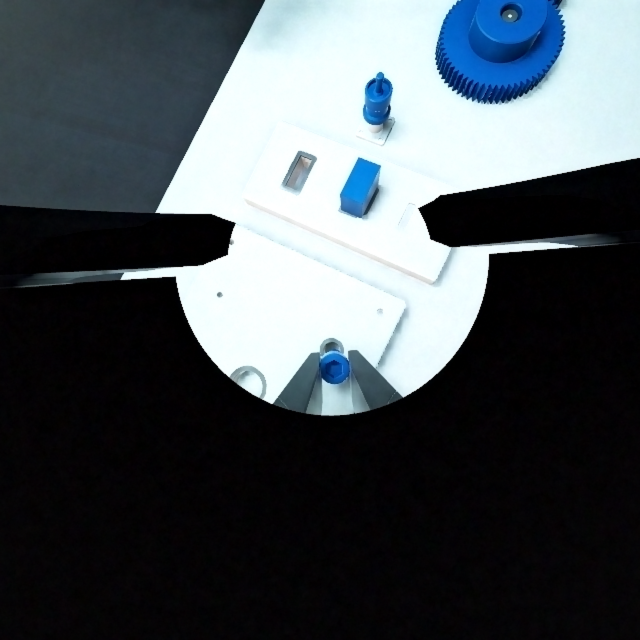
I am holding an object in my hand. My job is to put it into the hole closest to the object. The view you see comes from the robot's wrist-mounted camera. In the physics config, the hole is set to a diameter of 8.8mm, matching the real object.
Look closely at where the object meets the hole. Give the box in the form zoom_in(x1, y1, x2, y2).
zoom_in(280, 310, 380, 410)
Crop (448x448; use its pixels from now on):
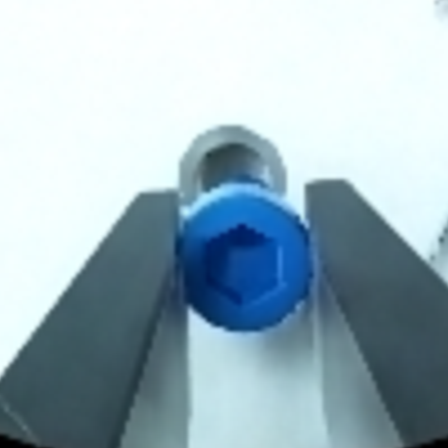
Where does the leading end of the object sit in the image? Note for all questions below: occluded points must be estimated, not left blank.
(244,212)
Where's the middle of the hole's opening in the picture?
(231,180)
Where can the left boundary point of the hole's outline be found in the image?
(193,180)
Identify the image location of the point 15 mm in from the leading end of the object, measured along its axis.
(243,234)
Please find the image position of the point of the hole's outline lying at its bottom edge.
(232,219)
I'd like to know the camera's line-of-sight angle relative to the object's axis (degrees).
9
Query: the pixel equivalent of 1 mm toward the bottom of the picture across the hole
8.7
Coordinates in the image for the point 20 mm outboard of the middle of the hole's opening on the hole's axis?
(217,183)
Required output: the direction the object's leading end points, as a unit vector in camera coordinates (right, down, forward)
[0.05, -0.02, 1.00]
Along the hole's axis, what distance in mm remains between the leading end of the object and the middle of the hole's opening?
Hard to tell from nearly end-on: about 0 to 16 mm. A side view would settle it.
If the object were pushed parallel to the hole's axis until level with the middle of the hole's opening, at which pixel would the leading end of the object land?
(245,211)
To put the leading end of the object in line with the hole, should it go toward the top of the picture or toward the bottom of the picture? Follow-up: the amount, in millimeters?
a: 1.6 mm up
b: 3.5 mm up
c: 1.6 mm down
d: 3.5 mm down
b
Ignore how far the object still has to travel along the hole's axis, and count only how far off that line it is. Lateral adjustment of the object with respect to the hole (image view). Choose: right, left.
Left
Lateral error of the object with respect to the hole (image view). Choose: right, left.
Right
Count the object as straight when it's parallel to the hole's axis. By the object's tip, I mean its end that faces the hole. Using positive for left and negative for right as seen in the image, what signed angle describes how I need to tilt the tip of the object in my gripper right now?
-3°
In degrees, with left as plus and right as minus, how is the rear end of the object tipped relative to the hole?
-3°
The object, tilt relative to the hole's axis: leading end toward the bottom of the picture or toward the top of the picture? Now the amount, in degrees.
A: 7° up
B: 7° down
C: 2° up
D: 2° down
A
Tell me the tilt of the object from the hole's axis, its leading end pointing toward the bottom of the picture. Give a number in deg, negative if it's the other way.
-7
